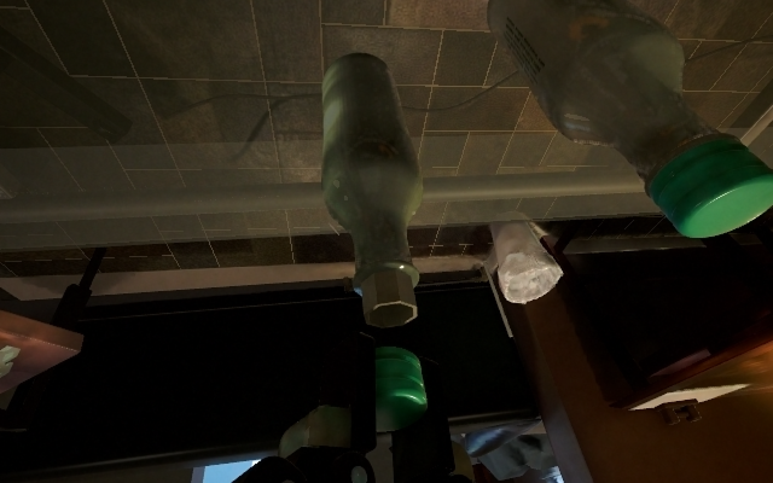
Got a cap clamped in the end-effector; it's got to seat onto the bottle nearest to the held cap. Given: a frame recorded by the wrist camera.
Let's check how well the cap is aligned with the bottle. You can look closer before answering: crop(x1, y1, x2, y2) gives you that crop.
crop(290, 270, 460, 440)
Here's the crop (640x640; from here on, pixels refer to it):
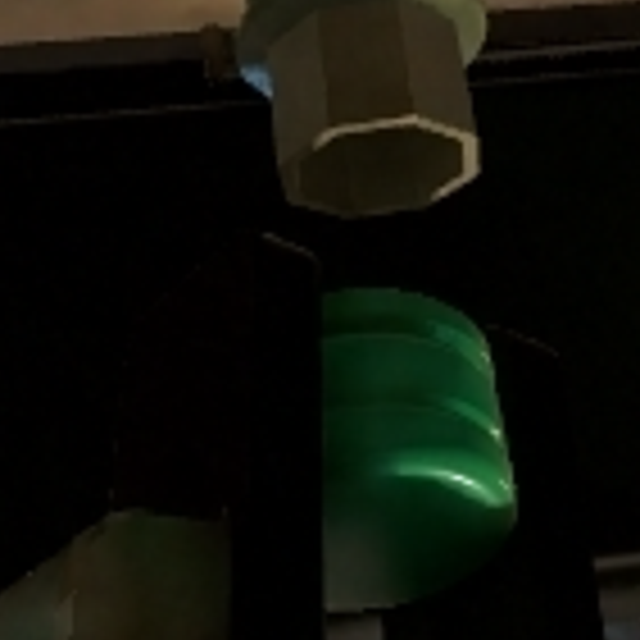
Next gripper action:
Tilt the cap's rear end 14 deg away from the camera, pivoting on its leading end. Shift the cap 4.9 mm right and 8.3 mm toward the camera. Then push it straight on.
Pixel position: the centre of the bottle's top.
(379, 170)
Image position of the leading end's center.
(354, 371)
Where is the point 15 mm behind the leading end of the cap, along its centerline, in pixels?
(370, 524)
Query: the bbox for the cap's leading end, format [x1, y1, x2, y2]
[218, 285, 488, 447]
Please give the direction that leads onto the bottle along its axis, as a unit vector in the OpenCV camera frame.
[-0.12, -0.77, 0.62]
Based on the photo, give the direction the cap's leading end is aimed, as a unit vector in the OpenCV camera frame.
[-0.10, -0.61, 0.79]
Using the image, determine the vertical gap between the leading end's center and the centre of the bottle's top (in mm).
16.2 mm
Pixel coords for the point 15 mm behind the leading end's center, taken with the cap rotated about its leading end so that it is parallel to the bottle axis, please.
(374, 539)
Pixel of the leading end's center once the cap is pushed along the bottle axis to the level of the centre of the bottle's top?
(336, 214)
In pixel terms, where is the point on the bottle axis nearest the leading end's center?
(402, 331)
